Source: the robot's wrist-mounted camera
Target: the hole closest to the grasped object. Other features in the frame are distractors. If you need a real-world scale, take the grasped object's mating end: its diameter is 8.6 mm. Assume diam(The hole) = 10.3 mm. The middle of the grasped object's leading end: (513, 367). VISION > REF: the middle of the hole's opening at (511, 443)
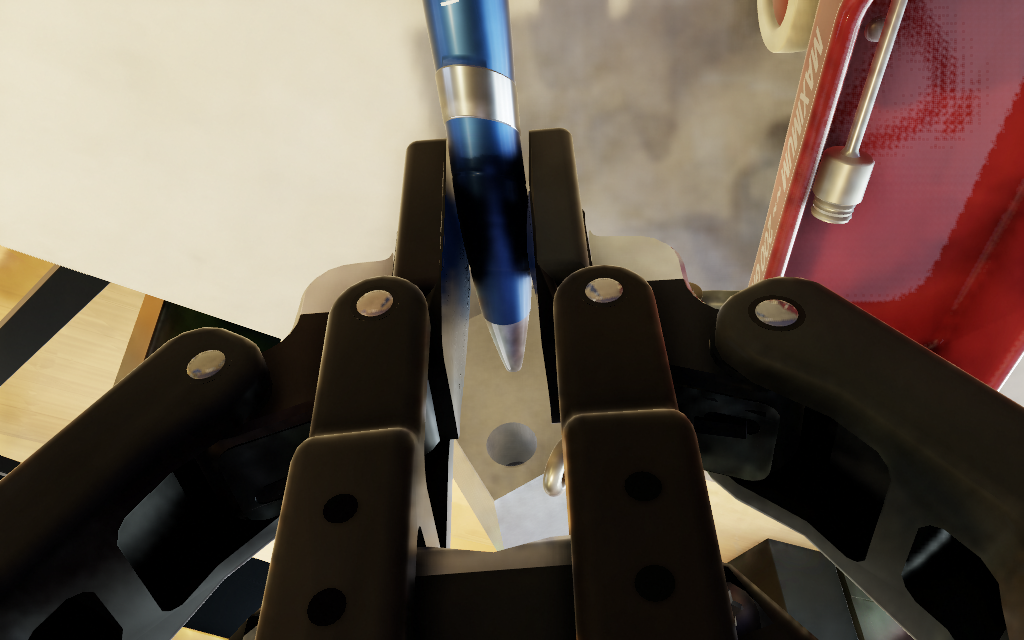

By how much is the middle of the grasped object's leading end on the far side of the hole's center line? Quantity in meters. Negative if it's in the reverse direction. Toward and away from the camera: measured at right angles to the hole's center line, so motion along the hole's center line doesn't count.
0.003

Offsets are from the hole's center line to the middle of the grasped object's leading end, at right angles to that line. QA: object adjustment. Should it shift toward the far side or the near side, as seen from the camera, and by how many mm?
Near side, 3 mm

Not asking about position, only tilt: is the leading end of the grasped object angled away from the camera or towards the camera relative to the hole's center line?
Towards

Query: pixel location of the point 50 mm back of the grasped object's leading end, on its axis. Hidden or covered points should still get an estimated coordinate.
(482, 130)

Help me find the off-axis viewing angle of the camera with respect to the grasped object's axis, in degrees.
43°

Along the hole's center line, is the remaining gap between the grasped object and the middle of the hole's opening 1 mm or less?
No

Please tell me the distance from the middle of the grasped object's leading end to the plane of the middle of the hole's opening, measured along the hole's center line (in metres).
0.020 m

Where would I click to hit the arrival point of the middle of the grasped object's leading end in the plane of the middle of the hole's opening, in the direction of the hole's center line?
(522, 427)
